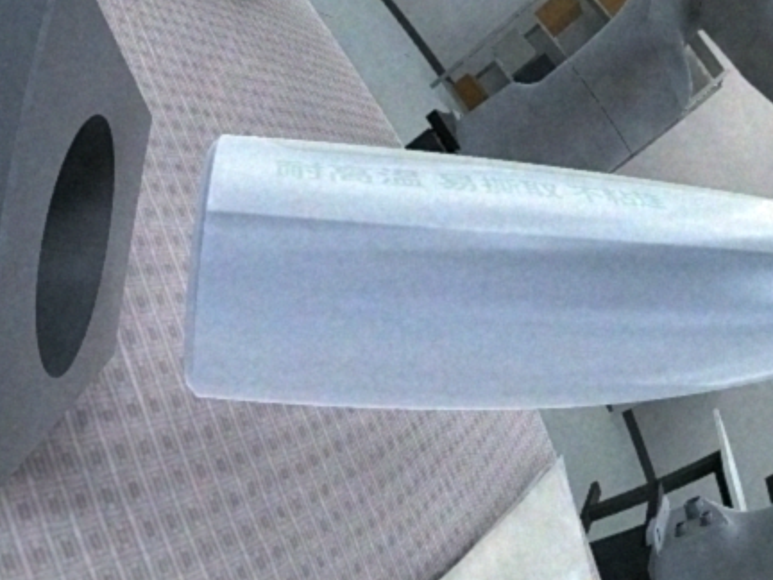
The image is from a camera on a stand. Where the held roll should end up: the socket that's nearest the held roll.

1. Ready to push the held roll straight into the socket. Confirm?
No. Swing the held roll's tail end 4° toward the bottom of the picture and 4° to the far side, pivoting on its leading end. Then slide it straight in.
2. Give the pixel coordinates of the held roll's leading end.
[200, 264]
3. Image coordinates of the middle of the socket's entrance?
[82, 246]
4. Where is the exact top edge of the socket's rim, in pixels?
[106, 117]
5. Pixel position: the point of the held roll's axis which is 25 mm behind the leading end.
[368, 276]
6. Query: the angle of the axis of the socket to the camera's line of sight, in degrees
77
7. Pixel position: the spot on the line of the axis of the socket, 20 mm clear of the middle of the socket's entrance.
[214, 268]
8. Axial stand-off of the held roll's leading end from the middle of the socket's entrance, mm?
17.9 mm
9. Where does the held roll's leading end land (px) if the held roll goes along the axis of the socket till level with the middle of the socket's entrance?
[82, 244]
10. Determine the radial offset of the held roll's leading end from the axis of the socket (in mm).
0.2
